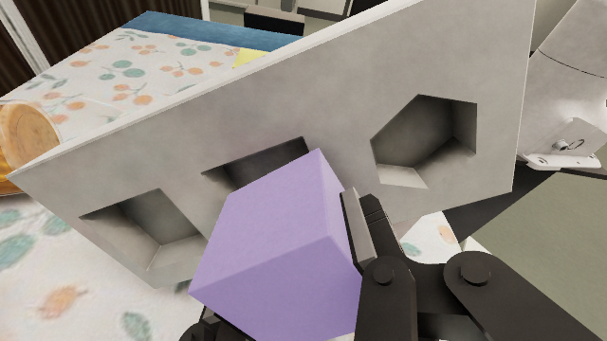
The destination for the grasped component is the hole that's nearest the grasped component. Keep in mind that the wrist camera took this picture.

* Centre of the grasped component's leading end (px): [298, 208]
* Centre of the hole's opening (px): [273, 195]
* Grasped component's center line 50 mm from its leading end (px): [296, 308]
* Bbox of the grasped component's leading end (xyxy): [227, 147, 364, 253]
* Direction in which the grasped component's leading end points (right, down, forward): [-0.01, -0.53, 0.85]
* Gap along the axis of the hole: 2.5 mm
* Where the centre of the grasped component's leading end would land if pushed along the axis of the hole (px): [298, 204]
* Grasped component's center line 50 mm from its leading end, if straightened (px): [300, 310]
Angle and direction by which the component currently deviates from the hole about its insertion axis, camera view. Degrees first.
9.5° counterclockwise
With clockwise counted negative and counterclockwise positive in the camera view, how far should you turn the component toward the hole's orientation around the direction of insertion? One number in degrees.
-9.5°
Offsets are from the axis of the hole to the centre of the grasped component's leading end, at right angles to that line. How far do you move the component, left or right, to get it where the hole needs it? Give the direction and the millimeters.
13.0 mm left
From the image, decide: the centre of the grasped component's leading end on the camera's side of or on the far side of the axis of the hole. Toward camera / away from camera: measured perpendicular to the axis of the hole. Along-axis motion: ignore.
Far side
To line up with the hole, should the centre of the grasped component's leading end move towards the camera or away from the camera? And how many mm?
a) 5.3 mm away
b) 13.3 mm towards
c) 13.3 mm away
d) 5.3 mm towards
d
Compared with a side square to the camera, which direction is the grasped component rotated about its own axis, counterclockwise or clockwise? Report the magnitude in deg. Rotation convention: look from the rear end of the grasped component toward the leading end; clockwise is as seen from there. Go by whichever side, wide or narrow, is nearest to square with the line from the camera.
Counterclockwise, 31.9°
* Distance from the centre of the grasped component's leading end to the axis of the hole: 14.0 mm
